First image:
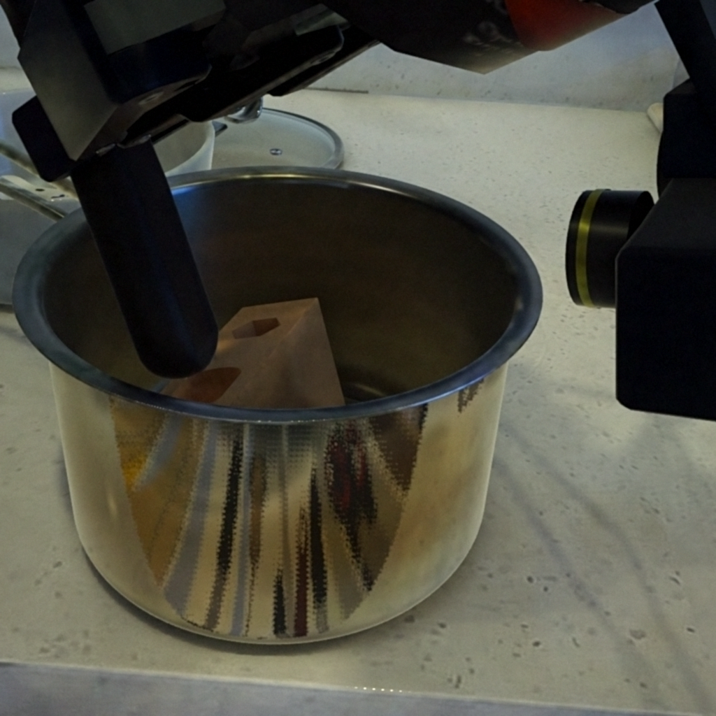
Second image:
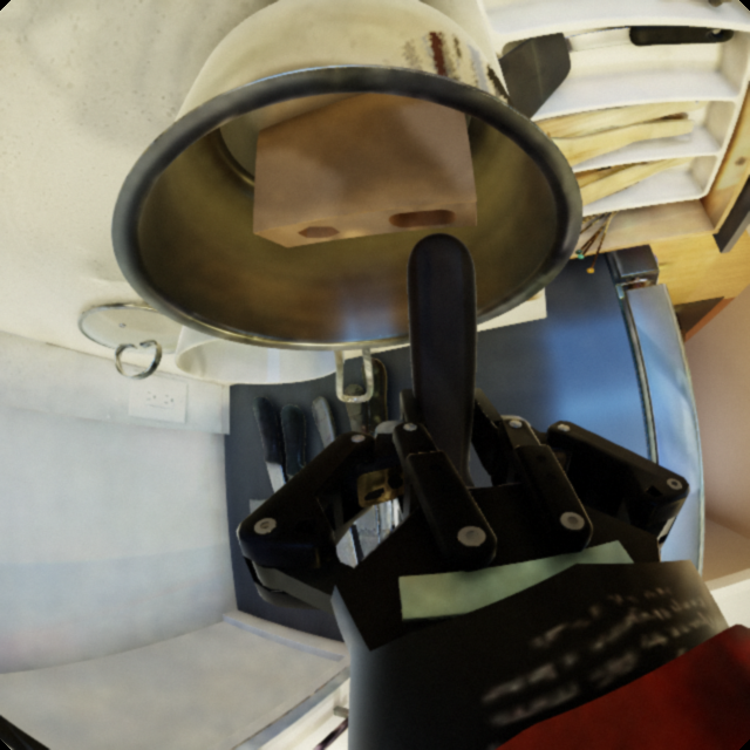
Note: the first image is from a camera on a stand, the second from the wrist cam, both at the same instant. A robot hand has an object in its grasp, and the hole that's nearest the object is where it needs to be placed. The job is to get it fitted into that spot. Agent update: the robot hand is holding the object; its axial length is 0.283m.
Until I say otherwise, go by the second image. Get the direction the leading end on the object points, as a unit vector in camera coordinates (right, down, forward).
[-0.05, -0.98, -0.17]
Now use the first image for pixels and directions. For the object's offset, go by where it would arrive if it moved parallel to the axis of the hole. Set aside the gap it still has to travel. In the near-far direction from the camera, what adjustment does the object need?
Move it farther from the camera.
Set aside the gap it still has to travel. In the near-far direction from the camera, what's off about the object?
It's too near the camera.
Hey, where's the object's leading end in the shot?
(191, 374)
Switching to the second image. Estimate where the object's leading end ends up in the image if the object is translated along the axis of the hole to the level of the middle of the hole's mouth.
(437, 216)
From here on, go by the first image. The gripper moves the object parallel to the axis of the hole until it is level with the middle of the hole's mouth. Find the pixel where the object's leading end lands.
(199, 396)
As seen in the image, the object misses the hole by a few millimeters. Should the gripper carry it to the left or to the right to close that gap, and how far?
To the right, 2.2 mm
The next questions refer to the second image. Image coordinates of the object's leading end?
(438, 233)
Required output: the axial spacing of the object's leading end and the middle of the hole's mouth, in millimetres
8.1 mm
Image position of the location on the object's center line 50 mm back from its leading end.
(443, 346)
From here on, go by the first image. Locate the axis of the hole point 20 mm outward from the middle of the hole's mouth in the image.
(185, 332)
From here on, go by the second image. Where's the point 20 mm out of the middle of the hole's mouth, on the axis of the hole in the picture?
(425, 261)
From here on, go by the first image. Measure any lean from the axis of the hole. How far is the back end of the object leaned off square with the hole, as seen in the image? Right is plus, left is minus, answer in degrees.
-3°
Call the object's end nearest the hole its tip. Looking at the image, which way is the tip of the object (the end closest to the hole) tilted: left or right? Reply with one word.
right
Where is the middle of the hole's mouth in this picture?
(203, 387)
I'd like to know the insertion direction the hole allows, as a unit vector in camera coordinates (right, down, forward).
[0.22, 0.90, 0.37]
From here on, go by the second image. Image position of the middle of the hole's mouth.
(422, 219)
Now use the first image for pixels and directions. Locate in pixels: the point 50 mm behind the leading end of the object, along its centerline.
(134, 228)
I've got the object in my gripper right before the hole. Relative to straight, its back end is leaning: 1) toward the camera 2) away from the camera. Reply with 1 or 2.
2
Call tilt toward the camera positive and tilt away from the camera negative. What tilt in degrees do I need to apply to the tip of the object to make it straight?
-3°
